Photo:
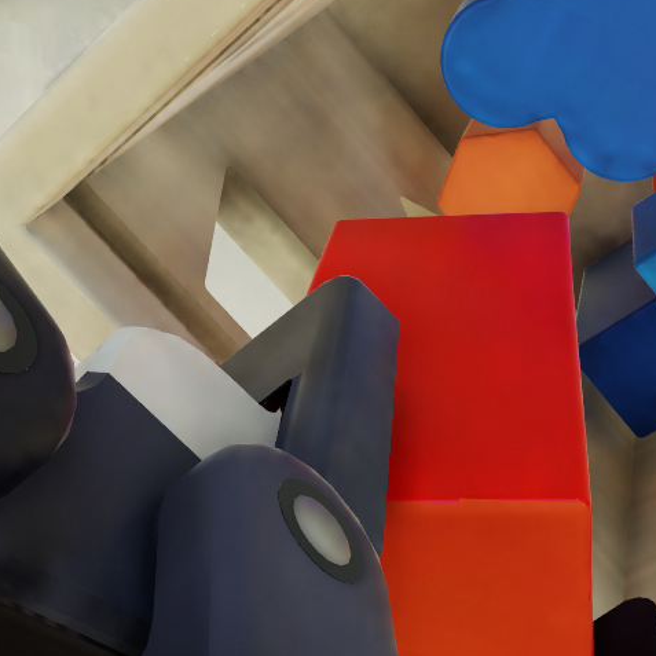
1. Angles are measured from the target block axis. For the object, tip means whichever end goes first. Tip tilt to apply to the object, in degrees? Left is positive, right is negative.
-5°
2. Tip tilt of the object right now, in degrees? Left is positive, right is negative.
+5°
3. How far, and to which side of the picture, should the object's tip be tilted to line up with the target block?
5° to the right
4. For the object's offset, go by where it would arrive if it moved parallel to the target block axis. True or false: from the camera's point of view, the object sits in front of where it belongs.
True
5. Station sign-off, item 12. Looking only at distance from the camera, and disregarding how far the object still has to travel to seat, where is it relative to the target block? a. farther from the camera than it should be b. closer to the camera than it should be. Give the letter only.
b
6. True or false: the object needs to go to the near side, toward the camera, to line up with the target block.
False
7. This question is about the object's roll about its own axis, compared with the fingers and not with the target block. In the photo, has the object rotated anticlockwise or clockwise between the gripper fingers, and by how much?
It has rotated 36° clockwise between the fingers.
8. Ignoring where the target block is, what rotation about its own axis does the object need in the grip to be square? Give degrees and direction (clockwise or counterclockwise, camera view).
36° counterclockwise
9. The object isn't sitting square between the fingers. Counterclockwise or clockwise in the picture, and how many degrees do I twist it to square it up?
Counterclockwise, 36°
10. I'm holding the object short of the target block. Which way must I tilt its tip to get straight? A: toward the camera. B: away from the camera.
A
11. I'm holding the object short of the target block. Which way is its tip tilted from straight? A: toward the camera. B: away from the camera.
B
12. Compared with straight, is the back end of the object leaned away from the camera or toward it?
Toward the camera
